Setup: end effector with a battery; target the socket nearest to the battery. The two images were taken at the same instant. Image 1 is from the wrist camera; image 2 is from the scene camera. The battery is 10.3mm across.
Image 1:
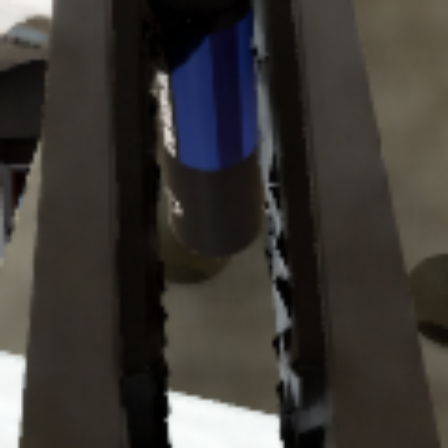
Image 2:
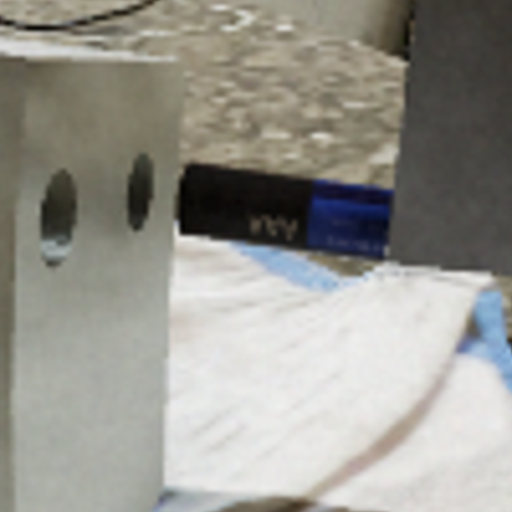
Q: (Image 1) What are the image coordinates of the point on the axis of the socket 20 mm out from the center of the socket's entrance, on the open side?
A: (193, 148)

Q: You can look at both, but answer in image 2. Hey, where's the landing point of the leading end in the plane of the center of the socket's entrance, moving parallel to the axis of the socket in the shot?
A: (132, 190)

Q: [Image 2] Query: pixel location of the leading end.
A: (180, 197)

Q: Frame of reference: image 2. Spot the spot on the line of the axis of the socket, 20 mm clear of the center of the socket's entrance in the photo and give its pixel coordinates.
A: (278, 209)

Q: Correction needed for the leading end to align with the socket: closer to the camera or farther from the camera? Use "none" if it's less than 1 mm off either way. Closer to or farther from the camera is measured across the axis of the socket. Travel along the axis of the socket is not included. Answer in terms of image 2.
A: Farther

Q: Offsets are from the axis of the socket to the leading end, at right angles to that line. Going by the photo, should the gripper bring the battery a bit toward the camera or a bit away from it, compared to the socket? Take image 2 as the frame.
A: A bit away from the camera, 3.6 mm.

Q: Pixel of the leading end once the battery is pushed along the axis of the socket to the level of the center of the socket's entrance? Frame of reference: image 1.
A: (214, 249)

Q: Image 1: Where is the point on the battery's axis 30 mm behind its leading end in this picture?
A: (205, 56)

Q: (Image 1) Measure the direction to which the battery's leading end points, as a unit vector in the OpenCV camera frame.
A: [0.03, 0.58, 0.81]

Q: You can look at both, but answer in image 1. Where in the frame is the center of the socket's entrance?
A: (184, 238)

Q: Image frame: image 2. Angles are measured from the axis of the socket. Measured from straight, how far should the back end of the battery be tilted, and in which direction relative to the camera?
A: 7°, toward the camera

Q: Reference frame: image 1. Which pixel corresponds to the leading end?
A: (218, 220)

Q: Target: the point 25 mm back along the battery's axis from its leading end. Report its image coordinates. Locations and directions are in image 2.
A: (361, 222)

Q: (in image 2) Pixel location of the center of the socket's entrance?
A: (140, 192)
